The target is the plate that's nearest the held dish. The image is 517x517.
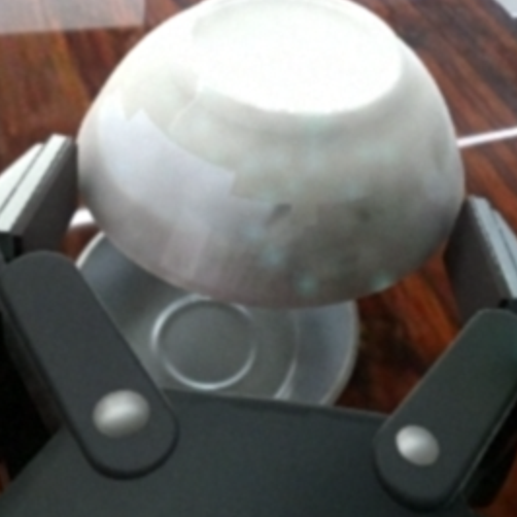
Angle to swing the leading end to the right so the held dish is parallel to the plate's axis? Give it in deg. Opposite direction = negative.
-5
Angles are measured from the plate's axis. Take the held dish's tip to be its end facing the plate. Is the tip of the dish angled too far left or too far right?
Too far right
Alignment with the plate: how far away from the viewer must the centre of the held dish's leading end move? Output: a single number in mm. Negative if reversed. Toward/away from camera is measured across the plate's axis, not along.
-32
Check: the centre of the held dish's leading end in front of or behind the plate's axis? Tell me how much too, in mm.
behind, 32 mm
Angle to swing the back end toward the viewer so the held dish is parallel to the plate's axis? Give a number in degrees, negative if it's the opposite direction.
+1
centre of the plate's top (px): [218, 303]
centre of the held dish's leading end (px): [278, 147]
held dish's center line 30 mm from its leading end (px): [293, 51]
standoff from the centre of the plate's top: 29 mm
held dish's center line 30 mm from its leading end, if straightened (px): [305, 55]
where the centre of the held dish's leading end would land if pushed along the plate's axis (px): [258, 216]
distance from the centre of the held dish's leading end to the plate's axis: 32 mm
